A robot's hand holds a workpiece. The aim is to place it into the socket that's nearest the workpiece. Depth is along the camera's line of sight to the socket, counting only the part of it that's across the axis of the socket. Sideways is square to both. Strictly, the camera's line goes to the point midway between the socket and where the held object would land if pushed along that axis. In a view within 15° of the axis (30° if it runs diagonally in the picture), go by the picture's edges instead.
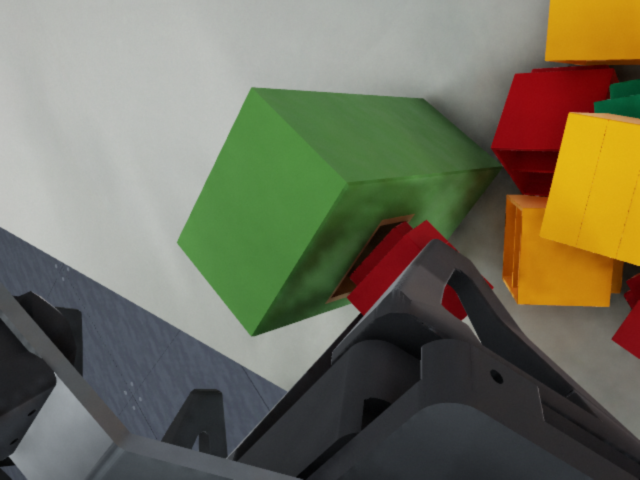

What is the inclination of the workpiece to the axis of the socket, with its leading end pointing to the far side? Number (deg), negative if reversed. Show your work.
If it were straight, the workpiece would be seen about 70° from end-on
It's seen about 84° from end-on
Its tail end leans 84 - 70 = 14° to the far side, so its leading end points to the near side
=> -14

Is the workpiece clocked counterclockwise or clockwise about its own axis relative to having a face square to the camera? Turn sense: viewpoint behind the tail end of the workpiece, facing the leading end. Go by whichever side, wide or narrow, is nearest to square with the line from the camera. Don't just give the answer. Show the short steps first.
Across its leading end, its midline runs from (354, 272) to (399, 223)
Square to the camera, that would run from (347, 276) to (404, 221)
So it's rolled about 33° counterclockwise
=> Counterclockwise

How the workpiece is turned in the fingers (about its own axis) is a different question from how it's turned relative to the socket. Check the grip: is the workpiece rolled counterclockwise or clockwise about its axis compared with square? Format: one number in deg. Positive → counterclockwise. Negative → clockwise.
4

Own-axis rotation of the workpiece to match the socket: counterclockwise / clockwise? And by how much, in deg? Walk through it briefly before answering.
Across its leading end, its midline runs from (354, 272) to (399, 223)
Matched to the socket, that would run from (353, 273) to (400, 222)
So it's rolled about 2° counterclockwise
=> 2° clockwise

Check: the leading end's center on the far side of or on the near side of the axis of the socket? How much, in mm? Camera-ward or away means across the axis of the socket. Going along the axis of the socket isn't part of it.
10.9 mm to the near side

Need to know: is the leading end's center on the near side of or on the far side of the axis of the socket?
Near side

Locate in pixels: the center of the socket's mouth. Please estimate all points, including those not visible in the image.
(369, 259)

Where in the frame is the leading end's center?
(376, 248)

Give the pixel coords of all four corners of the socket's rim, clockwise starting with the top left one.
(380, 225), (408, 220), (360, 288), (330, 298)

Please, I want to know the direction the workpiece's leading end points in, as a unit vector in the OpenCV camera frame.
[-0.68, -0.71, 0.17]

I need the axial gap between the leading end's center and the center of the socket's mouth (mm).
2.9

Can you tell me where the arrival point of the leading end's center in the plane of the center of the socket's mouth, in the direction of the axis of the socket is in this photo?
(370, 242)
